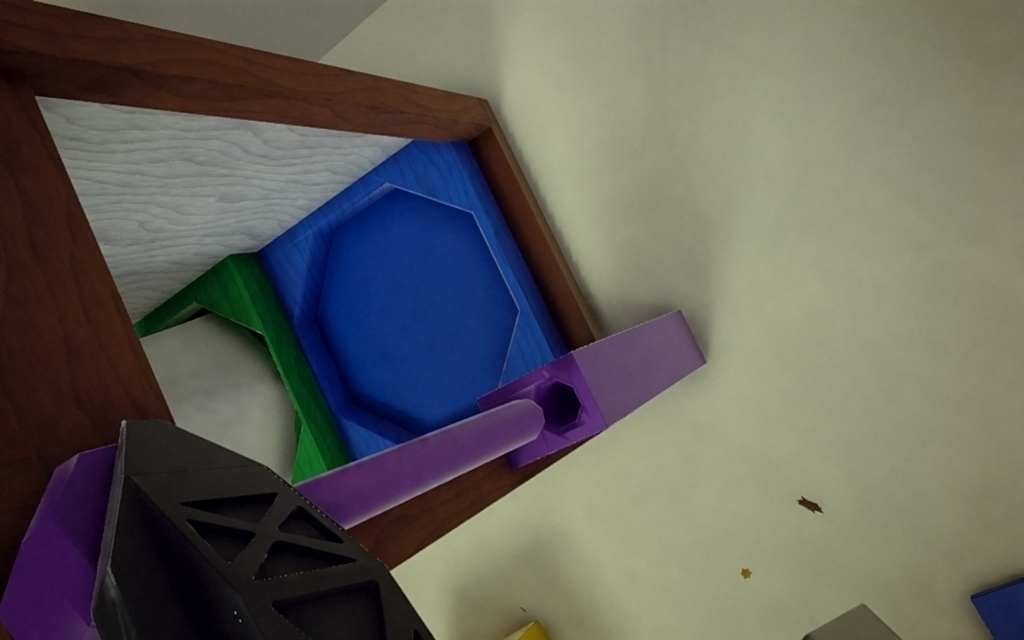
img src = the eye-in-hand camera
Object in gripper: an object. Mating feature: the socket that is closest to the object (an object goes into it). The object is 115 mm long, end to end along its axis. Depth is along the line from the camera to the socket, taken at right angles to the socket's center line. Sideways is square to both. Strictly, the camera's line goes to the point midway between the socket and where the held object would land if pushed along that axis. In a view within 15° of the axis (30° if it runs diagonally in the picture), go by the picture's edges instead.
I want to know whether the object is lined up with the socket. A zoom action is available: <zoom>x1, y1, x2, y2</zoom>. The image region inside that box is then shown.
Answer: <zoom>470, 300, 640, 470</zoom>
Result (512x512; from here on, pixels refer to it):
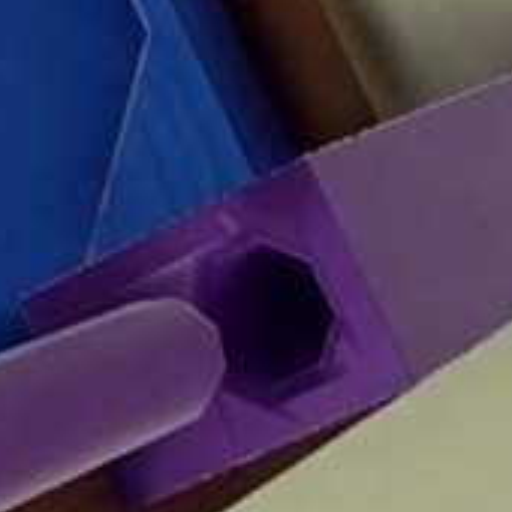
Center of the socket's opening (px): [258, 318]
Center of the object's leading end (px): [184, 352]
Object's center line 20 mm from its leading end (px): [45, 411]
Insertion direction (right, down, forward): [0.45, -0.12, 0.88]
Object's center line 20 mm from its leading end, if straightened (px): [57, 416]

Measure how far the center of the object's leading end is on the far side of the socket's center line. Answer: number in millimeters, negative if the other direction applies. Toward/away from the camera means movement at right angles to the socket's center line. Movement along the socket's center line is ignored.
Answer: 0

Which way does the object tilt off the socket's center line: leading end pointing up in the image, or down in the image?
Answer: Down
